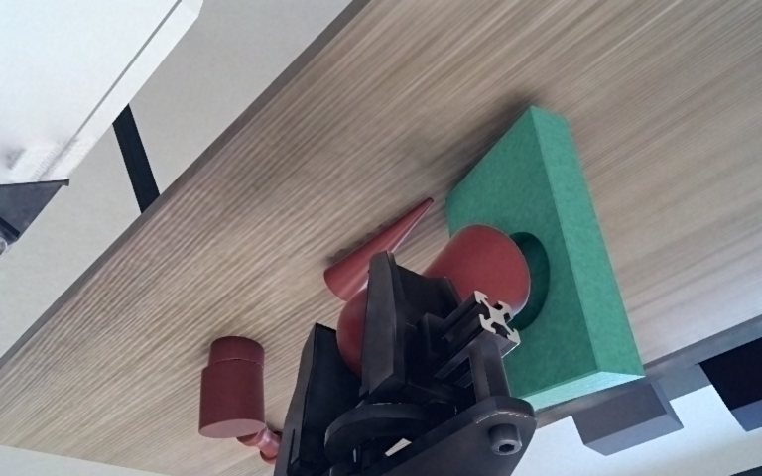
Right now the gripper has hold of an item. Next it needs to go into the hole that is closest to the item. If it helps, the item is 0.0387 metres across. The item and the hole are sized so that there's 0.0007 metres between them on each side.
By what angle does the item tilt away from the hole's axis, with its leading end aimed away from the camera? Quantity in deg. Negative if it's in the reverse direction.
20
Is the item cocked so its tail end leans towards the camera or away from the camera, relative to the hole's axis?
Towards
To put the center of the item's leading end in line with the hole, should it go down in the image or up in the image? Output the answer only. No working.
Down
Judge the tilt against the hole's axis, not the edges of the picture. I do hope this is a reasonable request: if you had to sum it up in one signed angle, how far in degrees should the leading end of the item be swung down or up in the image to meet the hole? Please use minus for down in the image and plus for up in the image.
-26°
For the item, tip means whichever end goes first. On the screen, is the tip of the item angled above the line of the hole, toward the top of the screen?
Yes
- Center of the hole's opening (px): [514, 281]
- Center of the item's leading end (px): [488, 270]
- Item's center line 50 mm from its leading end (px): [395, 320]
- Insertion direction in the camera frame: [0.92, 0.18, 0.36]
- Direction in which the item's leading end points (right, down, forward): [0.75, -0.28, 0.60]
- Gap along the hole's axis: 12.2 mm
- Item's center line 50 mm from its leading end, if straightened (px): [370, 248]
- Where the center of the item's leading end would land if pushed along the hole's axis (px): [514, 275]
